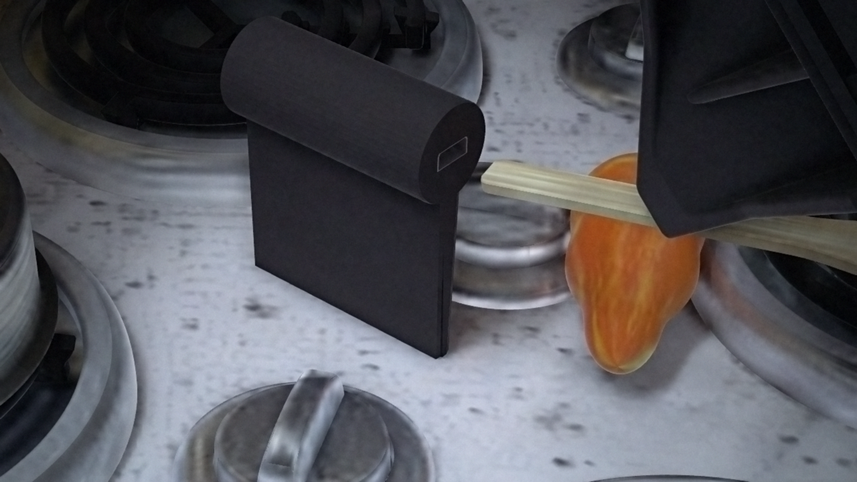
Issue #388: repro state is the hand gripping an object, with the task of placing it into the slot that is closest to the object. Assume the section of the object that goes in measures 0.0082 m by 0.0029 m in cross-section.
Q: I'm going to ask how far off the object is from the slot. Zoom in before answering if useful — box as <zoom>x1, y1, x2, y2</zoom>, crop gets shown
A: <zoom>360, 70, 580, 290</zoom>
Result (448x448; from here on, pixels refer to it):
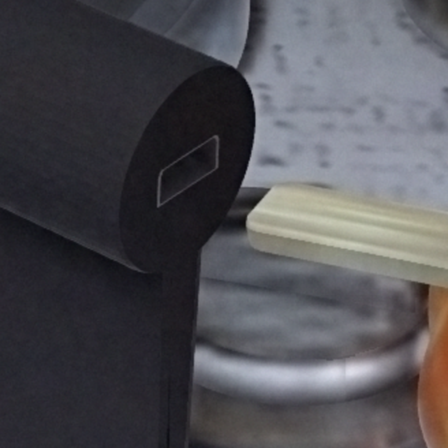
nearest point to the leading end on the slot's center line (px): (282, 212)
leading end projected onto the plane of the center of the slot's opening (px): (169, 170)
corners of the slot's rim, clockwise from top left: (160, 172), (216, 135), (215, 168), (159, 205)
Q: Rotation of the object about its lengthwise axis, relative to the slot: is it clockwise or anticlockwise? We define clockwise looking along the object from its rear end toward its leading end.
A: anticlockwise
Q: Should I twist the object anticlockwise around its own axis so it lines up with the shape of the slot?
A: no
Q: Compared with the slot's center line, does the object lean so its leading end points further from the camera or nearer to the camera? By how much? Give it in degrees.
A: 3° further
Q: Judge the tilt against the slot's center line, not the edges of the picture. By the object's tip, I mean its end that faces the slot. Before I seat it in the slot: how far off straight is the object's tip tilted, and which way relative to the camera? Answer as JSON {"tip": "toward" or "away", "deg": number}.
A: {"tip": "away", "deg": 3}
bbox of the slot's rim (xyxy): [159, 135, 216, 205]
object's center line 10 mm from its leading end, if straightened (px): (344, 249)
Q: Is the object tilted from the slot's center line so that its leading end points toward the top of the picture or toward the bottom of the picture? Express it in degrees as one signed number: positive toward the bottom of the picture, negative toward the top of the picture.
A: +11
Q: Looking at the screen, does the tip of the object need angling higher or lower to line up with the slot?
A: Higher
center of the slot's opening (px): (188, 170)
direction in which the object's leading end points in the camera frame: [-0.82, -0.18, 0.54]
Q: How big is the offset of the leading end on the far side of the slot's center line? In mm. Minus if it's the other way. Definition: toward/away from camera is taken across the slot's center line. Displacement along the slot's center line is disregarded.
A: -3.5
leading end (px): (263, 212)
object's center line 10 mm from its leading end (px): (348, 229)
